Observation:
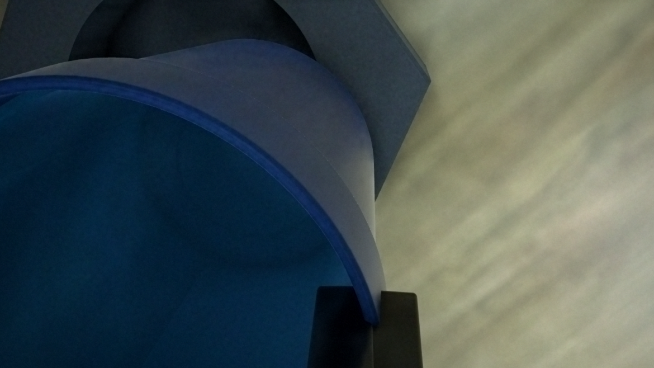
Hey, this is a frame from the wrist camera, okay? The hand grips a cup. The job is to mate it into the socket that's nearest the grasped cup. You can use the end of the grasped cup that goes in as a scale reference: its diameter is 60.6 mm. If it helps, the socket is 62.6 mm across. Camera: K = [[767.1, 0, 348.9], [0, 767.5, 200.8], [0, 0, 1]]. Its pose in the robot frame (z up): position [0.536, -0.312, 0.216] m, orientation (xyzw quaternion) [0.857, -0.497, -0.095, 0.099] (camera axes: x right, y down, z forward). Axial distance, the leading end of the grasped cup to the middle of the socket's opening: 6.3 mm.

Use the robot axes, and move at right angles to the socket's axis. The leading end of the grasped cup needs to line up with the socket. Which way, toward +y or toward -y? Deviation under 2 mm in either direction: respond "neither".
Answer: +y
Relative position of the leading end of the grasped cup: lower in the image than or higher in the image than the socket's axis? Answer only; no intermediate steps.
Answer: lower
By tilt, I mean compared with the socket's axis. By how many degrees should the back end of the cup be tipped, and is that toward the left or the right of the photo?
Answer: 4°, toward the right.
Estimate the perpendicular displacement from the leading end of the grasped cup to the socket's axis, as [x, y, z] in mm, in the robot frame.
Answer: [2.1, 18.9, 0.0]
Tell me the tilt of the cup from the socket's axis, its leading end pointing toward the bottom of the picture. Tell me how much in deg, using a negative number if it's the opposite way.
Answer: -7
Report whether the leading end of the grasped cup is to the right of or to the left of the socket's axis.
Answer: right
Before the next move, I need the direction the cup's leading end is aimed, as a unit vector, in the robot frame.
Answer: [0.14, 0.00, -0.99]
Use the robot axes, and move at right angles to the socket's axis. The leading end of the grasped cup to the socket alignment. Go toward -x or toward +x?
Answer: +x
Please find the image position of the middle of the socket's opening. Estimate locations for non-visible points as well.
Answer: [193, 106]
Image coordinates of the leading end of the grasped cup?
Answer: [255, 159]
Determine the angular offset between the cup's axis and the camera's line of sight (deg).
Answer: 24°
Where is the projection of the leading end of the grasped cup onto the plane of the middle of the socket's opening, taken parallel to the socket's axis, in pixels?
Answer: [260, 153]
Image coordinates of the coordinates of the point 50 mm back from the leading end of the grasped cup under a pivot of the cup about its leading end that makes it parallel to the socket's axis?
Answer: [201, 221]
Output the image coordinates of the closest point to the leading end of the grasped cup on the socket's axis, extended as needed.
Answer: [186, 110]
